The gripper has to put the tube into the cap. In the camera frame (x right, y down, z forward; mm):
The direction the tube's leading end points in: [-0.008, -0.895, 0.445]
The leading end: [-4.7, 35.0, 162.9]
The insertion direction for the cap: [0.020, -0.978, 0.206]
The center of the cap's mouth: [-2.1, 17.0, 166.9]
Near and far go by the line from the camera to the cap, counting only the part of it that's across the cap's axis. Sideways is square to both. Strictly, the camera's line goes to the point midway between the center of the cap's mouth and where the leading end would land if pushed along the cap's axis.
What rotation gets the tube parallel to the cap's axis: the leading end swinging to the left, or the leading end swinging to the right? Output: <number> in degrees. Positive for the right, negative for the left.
1

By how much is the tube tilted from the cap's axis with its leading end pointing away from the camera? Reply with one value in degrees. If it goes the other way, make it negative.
15

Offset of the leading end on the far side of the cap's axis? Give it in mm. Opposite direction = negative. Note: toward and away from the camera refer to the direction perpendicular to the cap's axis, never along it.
-0.1

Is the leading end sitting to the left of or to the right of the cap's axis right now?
Left
